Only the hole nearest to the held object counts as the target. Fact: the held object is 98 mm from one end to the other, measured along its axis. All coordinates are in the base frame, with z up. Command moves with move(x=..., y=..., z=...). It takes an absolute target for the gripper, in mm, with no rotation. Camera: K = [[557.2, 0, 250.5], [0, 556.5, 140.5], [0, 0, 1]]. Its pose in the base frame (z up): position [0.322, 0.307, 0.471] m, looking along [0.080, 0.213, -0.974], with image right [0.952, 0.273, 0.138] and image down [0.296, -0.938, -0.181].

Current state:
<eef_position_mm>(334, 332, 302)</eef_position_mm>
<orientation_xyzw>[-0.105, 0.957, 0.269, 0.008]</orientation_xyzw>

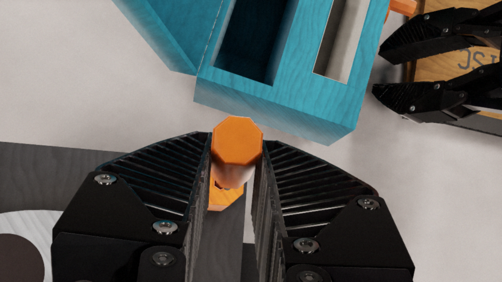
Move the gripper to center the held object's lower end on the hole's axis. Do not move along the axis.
move(x=332, y=336, z=302)
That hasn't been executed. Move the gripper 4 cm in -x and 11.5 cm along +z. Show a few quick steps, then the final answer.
Now at (334, 332, 302)
Move by (-40, 0, 115)
x: 334 - 40 = 294
y: 332 + 0 = 332
z: 302 + 115 = 417
Final answer: move(x=294, y=332, z=417)
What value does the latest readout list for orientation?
[-0.105, 0.957, 0.269, 0.008]
